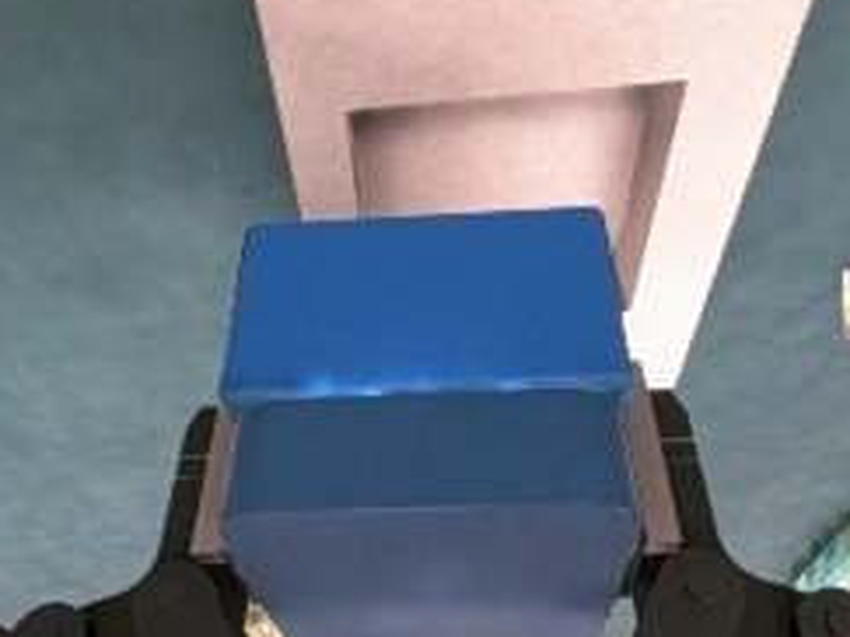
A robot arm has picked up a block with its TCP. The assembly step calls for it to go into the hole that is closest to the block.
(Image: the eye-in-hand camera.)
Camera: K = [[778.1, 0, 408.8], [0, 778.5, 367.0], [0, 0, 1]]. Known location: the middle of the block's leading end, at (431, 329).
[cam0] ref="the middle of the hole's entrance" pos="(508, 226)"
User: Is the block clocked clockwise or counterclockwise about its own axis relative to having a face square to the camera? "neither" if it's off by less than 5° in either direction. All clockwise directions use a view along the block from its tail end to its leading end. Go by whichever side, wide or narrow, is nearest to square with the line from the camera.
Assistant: neither
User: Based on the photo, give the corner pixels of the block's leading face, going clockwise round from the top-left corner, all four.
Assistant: (246, 224), (601, 204), (571, 408), (310, 418)
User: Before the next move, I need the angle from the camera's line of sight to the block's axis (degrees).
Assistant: 50°
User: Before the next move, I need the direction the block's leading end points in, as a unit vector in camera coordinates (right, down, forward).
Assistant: [0.01, -0.80, 0.61]
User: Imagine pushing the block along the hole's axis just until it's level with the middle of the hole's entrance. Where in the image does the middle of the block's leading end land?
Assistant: (420, 232)
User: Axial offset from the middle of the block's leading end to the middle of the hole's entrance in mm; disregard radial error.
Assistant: 30 mm
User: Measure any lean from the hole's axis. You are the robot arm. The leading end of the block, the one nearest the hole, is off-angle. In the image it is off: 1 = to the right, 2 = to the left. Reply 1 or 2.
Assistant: 1
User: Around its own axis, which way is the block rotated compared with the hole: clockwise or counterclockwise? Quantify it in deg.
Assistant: Counterclockwise, 1°
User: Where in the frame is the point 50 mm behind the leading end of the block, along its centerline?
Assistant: (434, 555)
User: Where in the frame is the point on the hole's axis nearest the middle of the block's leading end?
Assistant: (529, 321)
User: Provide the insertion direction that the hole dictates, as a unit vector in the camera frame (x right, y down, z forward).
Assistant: [-0.07, -0.78, 0.62]
